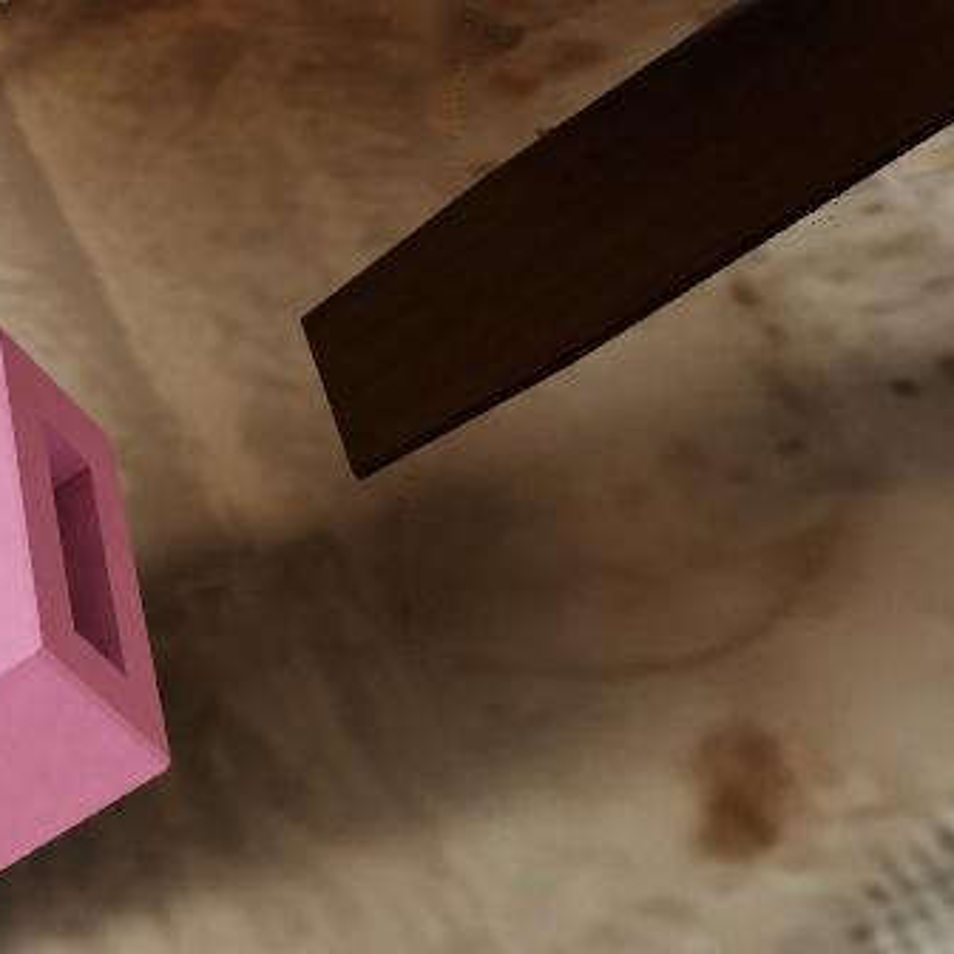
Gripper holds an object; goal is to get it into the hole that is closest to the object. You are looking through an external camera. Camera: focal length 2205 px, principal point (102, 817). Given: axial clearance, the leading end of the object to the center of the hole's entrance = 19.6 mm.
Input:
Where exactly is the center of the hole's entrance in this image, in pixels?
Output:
(82, 541)
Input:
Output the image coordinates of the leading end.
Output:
(329, 397)
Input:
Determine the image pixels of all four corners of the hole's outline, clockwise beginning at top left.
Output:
(41, 415), (89, 463), (126, 677), (74, 629)
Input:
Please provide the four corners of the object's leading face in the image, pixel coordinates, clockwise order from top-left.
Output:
(299, 317), (307, 326), (361, 481), (352, 473)
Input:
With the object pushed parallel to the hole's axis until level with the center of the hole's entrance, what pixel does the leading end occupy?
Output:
(150, 517)
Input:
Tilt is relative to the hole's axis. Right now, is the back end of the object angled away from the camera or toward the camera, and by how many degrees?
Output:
Toward the camera, 2.8 degrees
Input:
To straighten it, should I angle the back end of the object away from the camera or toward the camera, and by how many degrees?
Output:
Away from the camera, 2.8 degrees
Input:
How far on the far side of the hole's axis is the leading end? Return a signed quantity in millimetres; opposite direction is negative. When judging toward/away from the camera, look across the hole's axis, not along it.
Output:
+20.0
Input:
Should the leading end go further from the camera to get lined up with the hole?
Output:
no
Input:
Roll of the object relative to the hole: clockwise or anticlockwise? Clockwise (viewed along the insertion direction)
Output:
anticlockwise
